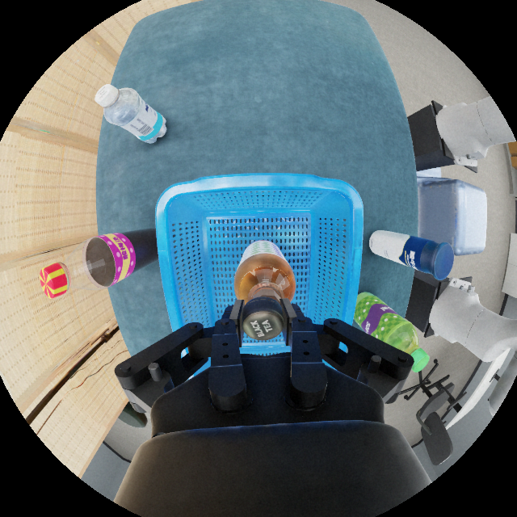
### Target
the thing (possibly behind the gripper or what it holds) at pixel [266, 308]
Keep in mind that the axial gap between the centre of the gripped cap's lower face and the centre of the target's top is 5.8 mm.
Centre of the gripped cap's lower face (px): (262, 312)
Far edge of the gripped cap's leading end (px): (263, 327)
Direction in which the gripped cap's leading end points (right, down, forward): [-0.01, -0.39, 0.92]
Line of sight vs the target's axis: 27 degrees
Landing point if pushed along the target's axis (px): (262, 309)
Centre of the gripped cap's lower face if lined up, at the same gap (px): (267, 312)
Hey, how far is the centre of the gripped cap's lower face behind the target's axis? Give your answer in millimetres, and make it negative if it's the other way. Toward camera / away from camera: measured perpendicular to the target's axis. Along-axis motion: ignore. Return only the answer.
0.1
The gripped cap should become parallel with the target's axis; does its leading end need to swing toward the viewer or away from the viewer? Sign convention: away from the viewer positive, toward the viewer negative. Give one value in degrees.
10
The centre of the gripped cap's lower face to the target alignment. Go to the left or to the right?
Right
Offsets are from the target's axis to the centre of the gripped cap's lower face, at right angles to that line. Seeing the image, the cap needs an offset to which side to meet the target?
The right
